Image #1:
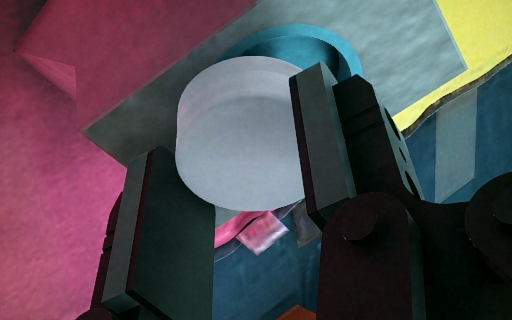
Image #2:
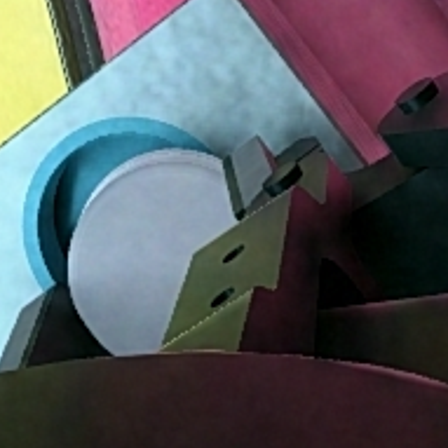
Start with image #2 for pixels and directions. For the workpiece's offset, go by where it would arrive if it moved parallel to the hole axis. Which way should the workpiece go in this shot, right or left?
It should go left.
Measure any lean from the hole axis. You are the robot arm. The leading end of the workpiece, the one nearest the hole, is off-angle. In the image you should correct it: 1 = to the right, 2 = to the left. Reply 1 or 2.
1
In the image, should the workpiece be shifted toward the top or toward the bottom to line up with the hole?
Toward the top
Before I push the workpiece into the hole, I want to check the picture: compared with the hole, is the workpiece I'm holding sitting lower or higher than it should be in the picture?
lower
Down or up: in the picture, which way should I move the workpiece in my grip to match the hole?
up
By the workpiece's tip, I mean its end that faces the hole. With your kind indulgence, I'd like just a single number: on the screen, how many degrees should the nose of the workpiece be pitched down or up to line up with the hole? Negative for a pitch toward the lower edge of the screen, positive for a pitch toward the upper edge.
+4°
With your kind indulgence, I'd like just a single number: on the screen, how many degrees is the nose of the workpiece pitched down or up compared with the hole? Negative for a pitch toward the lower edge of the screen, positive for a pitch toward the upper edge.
-4°
